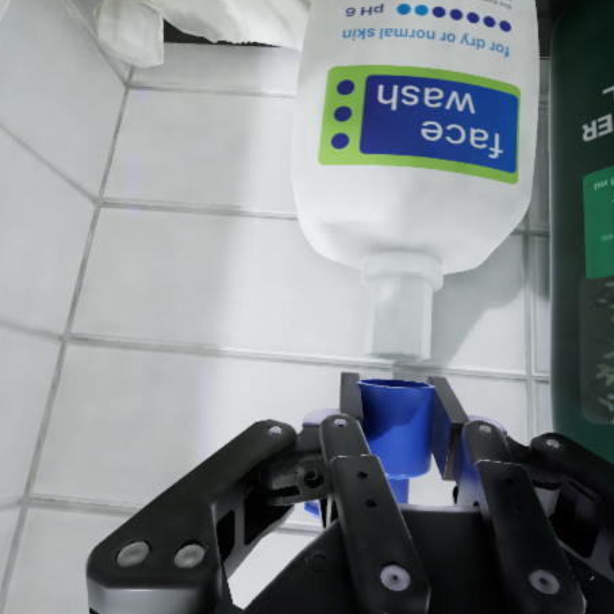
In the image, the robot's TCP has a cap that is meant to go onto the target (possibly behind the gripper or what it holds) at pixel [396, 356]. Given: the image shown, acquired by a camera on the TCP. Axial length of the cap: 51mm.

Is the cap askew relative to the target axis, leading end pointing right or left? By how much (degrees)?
left, 1°
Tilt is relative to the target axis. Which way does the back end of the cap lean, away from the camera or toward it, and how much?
Away from the camera, 11 degrees.
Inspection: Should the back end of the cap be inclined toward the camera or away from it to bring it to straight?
The back end should be inclined 11° toward the camera.
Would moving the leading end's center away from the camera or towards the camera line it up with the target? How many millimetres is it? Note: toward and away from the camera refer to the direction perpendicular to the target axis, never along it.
Unclear from this view: somewhere between 10.0 mm towards and 5.0 mm away. I'd look again from closer, or from another side.
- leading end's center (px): [394, 383]
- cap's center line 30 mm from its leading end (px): [391, 464]
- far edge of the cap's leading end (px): [394, 379]
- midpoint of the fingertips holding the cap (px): [390, 397]
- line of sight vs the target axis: 81°
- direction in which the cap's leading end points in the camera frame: [0.05, -1.00, 0.06]
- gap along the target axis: 10.1 mm
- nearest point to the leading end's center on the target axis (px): [394, 383]
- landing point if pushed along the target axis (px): [396, 356]
